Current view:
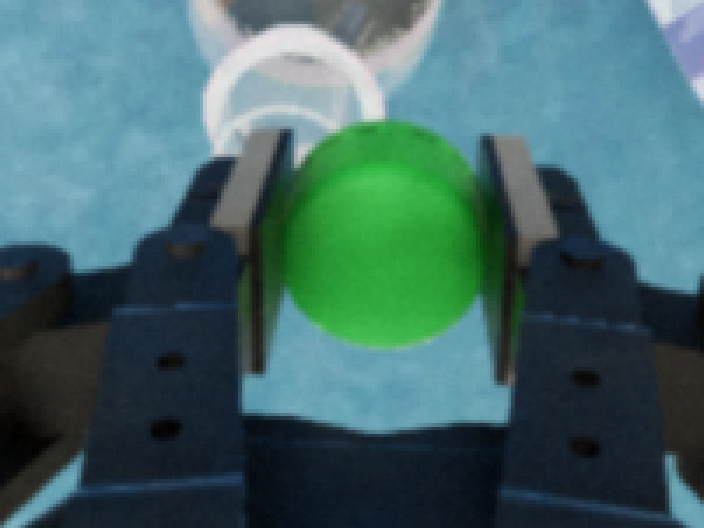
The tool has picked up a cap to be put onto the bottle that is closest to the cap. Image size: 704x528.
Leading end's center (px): [384, 210]
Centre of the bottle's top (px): [285, 168]
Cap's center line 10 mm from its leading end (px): [383, 240]
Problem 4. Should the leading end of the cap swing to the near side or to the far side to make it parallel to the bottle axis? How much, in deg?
11 deg to the near side
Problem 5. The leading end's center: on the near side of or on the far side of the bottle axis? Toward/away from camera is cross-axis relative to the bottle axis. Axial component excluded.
Near side
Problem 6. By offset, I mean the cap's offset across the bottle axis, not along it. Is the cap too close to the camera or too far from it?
Too close
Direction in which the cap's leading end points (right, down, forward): [0.06, -0.33, 0.94]
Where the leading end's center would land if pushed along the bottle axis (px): [385, 169]
